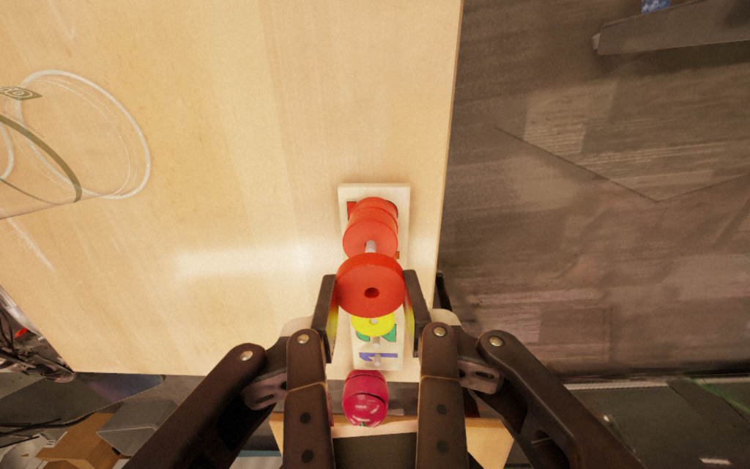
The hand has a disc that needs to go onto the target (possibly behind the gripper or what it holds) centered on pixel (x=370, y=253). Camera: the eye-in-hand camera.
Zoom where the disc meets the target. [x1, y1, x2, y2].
[310, 200, 430, 320]
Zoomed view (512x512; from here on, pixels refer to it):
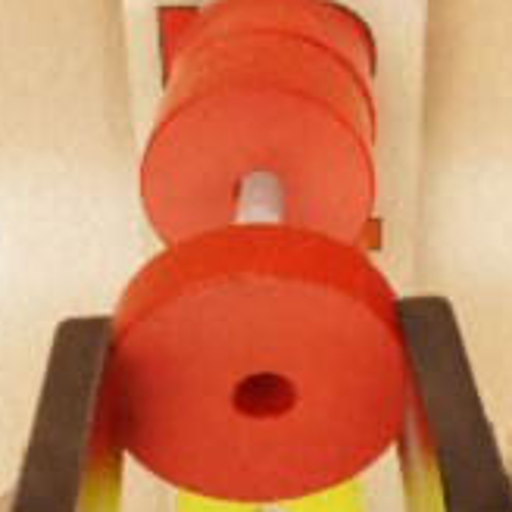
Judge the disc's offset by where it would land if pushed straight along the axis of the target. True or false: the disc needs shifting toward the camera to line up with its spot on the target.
False
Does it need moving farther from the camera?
Yes.
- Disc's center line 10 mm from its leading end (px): (259, 396)
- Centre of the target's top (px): (257, 226)
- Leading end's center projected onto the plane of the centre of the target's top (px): (270, 212)
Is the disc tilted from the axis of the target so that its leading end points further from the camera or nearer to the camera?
Nearer
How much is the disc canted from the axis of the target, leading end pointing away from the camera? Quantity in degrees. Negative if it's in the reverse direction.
-3
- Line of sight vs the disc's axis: 41°
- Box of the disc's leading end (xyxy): [109, 220, 403, 445]
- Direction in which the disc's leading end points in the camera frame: [-0.03, -0.53, 0.85]
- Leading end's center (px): (257, 340)
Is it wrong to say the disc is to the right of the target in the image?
No
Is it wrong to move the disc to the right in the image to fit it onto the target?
Yes
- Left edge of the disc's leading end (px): (109, 332)
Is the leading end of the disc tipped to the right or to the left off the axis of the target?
Left
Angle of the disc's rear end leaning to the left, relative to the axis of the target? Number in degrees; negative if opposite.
-5
